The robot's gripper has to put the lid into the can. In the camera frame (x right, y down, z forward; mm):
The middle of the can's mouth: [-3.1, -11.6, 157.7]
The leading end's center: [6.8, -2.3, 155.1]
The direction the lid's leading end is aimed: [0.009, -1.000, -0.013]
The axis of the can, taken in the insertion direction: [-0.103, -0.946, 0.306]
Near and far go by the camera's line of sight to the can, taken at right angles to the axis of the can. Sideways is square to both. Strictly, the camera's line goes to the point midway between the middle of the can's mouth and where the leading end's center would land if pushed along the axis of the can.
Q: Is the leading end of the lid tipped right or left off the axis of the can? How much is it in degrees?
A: Right, 7 degrees

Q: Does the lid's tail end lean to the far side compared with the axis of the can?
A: Yes

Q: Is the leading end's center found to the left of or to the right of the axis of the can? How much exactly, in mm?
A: Right, 9 mm

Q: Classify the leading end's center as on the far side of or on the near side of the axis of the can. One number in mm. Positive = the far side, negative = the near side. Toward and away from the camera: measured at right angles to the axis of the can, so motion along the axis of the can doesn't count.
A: 1
